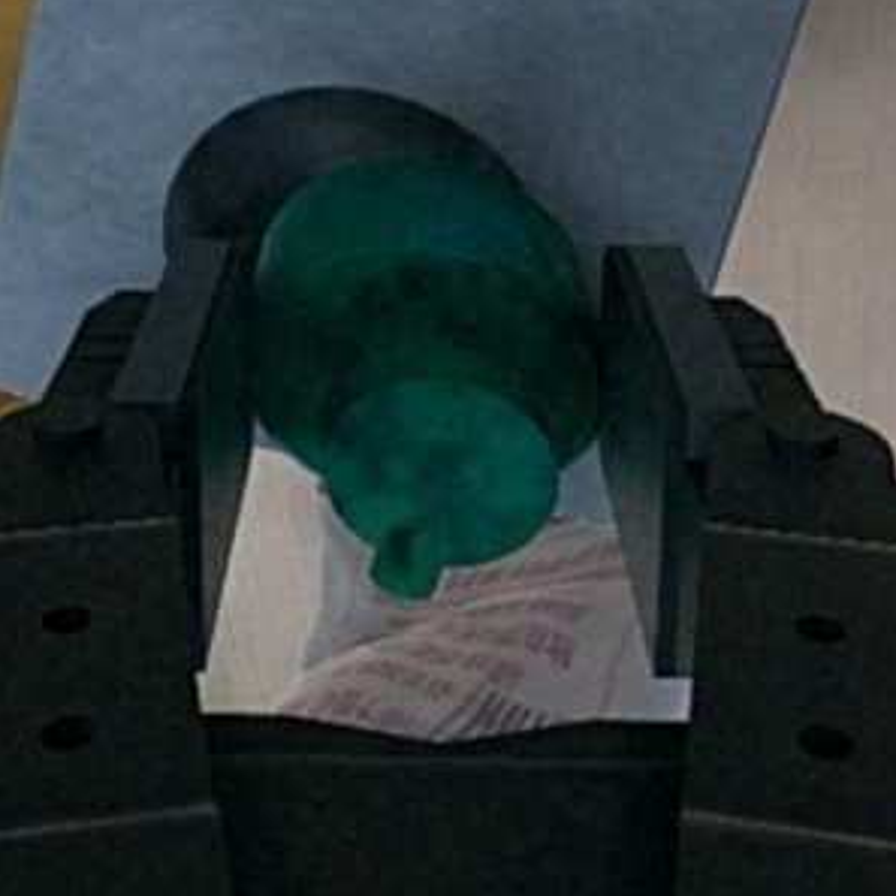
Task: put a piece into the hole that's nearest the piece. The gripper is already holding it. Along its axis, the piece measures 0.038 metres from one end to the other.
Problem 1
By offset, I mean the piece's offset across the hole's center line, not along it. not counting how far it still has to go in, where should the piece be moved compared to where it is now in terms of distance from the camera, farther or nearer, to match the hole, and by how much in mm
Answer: nearer, 5.0 mm
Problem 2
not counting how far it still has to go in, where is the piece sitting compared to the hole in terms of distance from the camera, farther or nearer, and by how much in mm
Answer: farther, 5.0 mm
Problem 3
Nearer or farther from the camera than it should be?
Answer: farther
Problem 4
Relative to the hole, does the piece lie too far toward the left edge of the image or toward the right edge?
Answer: It lies too far toward the right edge.
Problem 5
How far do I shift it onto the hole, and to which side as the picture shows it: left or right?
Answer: 7.2 mm to the left
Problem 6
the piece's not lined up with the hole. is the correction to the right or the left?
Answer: to the left
